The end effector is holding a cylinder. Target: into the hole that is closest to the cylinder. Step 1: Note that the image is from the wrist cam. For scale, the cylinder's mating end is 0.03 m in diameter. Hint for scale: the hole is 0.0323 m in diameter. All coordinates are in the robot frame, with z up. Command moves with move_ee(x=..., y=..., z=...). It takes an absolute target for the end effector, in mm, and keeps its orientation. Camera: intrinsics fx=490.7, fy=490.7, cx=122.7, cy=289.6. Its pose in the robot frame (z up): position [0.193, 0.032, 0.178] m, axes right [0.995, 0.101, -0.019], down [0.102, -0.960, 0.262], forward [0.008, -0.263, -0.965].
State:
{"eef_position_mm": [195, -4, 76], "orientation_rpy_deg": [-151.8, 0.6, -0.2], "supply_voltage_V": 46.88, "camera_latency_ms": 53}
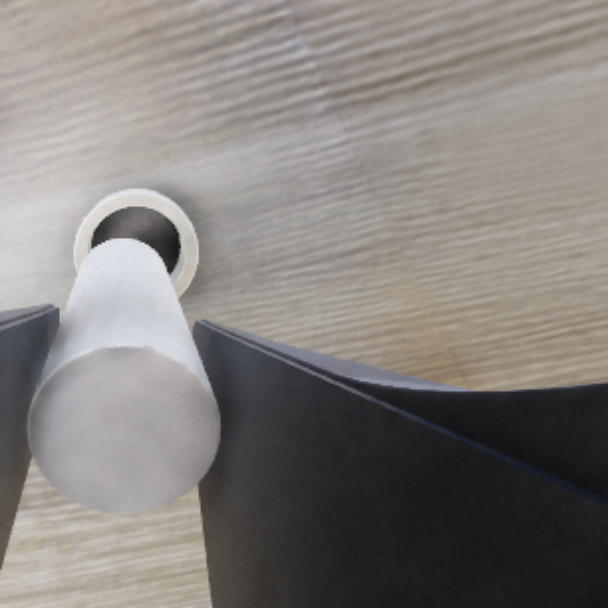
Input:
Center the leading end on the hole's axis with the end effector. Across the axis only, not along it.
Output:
move_ee(x=198, y=5, z=76)
